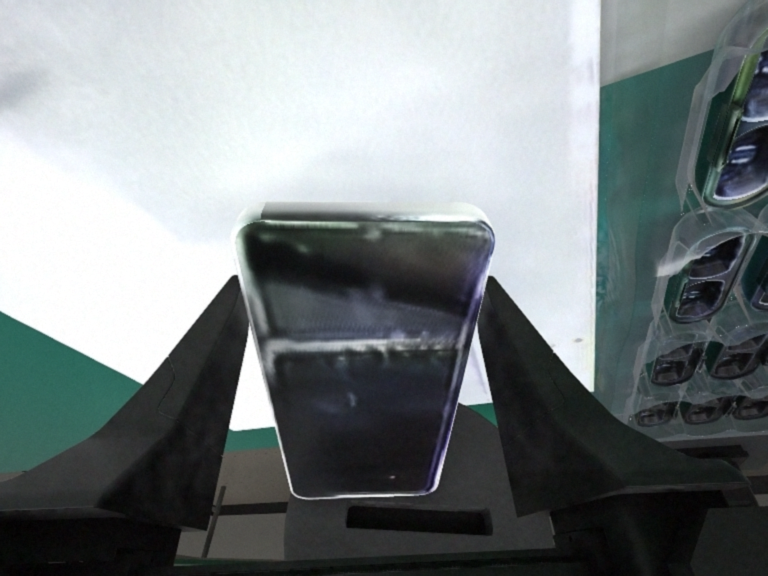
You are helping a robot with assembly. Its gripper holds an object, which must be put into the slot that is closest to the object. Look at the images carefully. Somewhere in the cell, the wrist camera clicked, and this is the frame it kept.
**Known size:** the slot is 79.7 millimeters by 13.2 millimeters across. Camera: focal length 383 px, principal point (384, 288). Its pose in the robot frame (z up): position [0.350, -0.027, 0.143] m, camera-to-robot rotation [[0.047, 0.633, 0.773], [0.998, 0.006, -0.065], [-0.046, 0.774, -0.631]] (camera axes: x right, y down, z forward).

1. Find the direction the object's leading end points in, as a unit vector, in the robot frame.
[0.97, -0.06, 0.24]
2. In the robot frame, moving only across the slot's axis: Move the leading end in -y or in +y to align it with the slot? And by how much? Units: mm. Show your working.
Move right ≈ 29.4 mm, along [0.07, 1.00, -0.05]
Move down in the image ≈ 13.7 mm, along [0.00, 0.05, 1.00]
y: 29.4 × 1.0 + 13.7 × 0.05 = 30.1 mm
Answer: +y, 30.1 mm
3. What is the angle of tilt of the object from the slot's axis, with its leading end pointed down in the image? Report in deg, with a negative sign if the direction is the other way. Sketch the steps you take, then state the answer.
Leading end at (365, 487)
50 mm back along its center line: (365, 436)
If it were straight, that would be at (363, 462)
The difference has a component of 26.7 px up in the image
At about 2.25 px/mm, that's 26.7 / 2.25 = 11.9 mm
Its tail end leans asin(11.9 / 50) = 14° that way, so its leading end points down in the image
Answer: 14
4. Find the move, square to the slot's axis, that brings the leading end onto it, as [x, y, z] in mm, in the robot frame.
[2.2, 29.9, 12.4]
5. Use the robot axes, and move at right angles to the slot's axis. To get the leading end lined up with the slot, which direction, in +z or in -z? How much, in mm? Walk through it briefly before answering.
Move right ≈ 29.4 mm, along [0.07, 1.00, -0.05]
Move down in the image ≈ 13.7 mm, along [0.00, 0.05, 1.00]
z: 29.4 × -0.05 + 13.7 × 1.0 = 12.2 mm
Answer: +z, 12.2 mm
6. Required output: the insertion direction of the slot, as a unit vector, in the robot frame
[1.00, -0.07, 0.00]
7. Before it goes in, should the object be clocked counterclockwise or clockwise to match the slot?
clockwise
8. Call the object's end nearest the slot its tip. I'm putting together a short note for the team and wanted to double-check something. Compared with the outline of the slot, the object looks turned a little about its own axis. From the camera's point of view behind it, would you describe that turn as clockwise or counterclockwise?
Counterclockwise
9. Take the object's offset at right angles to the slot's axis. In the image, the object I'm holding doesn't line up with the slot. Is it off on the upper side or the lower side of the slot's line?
upper
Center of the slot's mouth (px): (418, 517)
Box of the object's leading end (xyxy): [301, 474, 427, 500]
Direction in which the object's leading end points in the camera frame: [-0.03, 0.80, 0.60]
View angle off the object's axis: 25°
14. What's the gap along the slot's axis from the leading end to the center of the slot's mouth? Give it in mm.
Can't tell exactly from nearly end-on: probably 0 to 11 mm. A look from the side would settle it.
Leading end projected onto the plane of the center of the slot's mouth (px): (365, 489)
